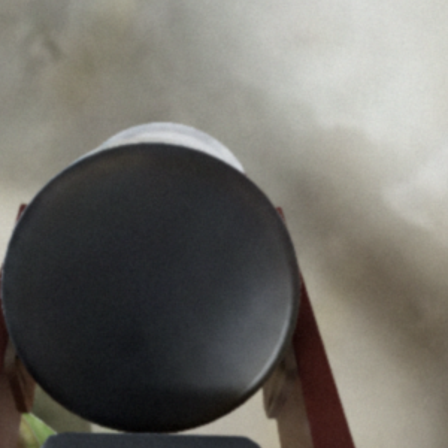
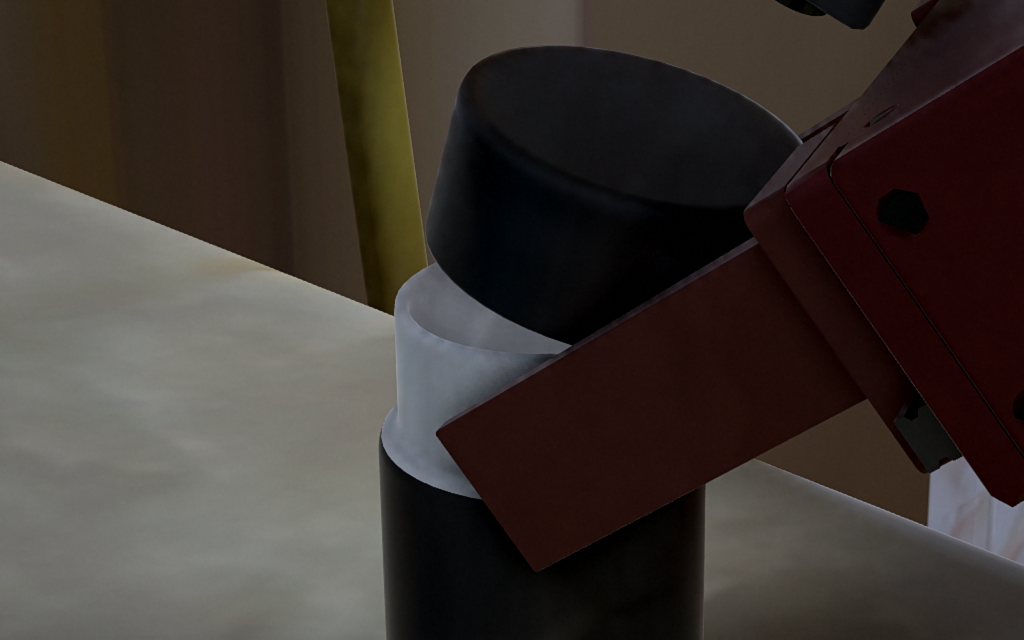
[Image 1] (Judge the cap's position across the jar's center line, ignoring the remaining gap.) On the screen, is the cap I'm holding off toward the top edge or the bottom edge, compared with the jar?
bottom

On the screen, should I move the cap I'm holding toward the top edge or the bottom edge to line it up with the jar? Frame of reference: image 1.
top

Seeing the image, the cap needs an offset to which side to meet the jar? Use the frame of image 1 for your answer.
The right

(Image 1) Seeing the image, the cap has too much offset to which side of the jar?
The left

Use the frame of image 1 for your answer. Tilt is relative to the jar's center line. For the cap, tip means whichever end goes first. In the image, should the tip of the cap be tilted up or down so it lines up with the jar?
down

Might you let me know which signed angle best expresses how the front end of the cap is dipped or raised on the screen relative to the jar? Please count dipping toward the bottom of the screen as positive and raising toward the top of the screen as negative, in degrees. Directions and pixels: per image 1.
-15°
